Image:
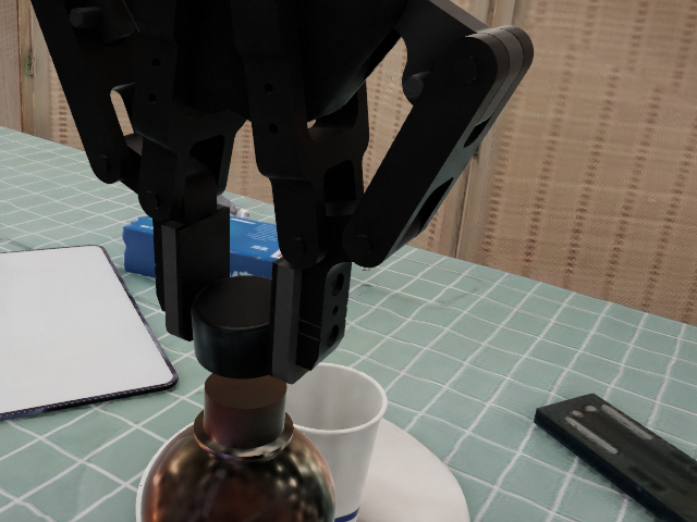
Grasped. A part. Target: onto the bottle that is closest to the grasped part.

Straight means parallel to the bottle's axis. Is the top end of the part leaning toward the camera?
Yes

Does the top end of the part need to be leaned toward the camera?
No

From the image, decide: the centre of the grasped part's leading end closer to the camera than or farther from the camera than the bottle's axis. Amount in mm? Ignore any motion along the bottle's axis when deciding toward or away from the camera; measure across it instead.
Closer, 0.2 mm

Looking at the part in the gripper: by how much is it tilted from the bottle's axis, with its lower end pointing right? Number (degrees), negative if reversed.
5

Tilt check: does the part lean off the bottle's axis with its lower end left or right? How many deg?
Right, 5°
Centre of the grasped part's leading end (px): [246, 346]
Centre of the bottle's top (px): [246, 385]
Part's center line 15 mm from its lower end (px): [244, 304]
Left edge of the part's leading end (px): [194, 348]
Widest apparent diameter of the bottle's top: 82 px
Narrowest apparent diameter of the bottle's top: 44 px
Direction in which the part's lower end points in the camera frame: [-0.02, 0.86, 0.51]
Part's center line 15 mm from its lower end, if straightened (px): [248, 301]
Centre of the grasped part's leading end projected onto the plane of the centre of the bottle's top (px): [244, 385]
